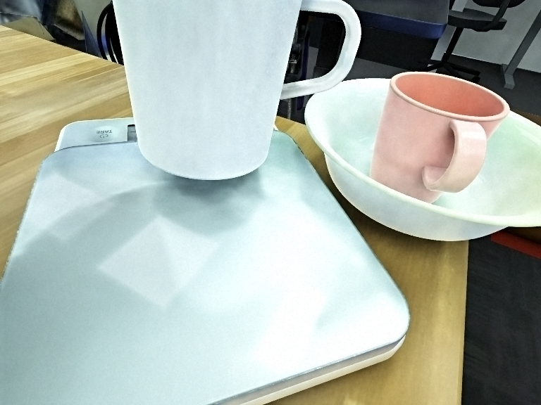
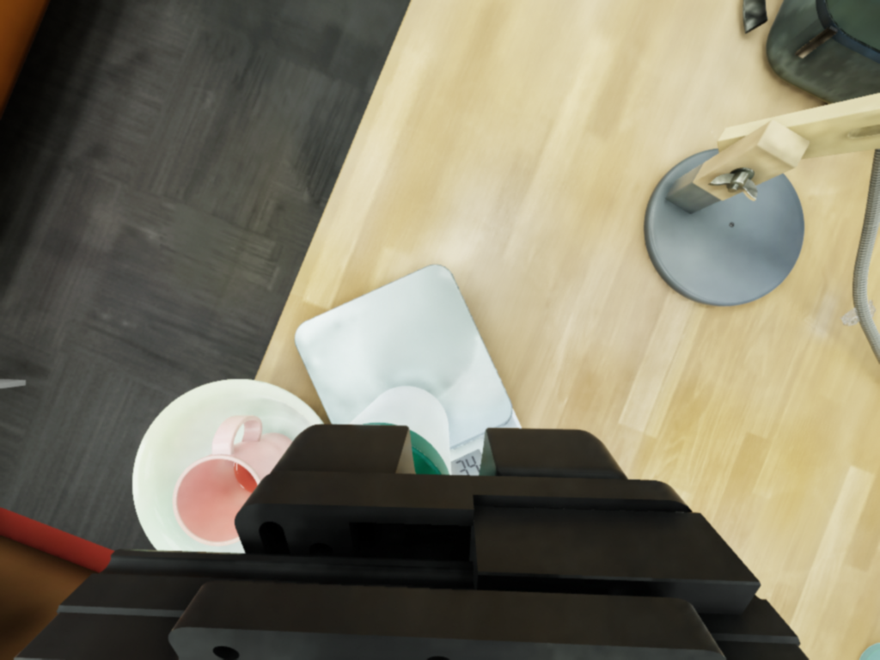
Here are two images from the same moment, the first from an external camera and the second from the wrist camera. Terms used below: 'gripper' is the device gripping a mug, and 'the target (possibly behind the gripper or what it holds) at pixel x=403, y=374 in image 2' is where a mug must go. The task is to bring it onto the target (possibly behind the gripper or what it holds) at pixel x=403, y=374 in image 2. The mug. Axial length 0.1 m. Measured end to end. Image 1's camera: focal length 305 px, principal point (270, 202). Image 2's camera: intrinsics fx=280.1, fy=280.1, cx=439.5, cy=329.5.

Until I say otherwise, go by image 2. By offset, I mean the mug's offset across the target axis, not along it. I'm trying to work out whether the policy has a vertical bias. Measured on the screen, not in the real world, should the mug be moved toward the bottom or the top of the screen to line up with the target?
Top
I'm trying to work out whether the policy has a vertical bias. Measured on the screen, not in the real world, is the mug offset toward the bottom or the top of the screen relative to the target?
Bottom
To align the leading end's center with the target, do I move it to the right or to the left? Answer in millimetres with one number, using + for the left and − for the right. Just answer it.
4.5
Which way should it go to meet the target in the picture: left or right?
Left
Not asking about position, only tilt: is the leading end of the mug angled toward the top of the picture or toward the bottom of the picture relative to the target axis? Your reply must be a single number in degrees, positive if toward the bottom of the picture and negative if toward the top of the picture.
-4
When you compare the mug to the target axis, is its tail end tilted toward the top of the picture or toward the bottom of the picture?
Down
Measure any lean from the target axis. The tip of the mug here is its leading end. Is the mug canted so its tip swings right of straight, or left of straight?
Right
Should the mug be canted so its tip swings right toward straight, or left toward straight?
Left
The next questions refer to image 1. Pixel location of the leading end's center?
(206, 145)
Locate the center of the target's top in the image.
(196, 218)
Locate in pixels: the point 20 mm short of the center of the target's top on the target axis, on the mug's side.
(192, 186)
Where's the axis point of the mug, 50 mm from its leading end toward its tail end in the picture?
(208, 42)
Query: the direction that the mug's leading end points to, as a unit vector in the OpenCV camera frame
[-0.15, 0.77, 0.62]
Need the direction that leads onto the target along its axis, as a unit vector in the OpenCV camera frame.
[-0.09, 0.73, 0.67]
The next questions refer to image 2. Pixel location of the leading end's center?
(407, 425)
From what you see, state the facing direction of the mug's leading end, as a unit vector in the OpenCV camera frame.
[0.05, -0.06, 1.00]
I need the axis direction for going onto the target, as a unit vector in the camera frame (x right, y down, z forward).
[-0.02, 0.01, 1.00]
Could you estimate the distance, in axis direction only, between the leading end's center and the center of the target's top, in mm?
15.7 mm
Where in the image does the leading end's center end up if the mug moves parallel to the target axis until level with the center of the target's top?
(409, 419)
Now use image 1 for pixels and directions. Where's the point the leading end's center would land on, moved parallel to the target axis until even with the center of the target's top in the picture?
(207, 169)
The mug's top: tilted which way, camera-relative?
Away from the camera.
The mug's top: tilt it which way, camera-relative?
Toward the camera.
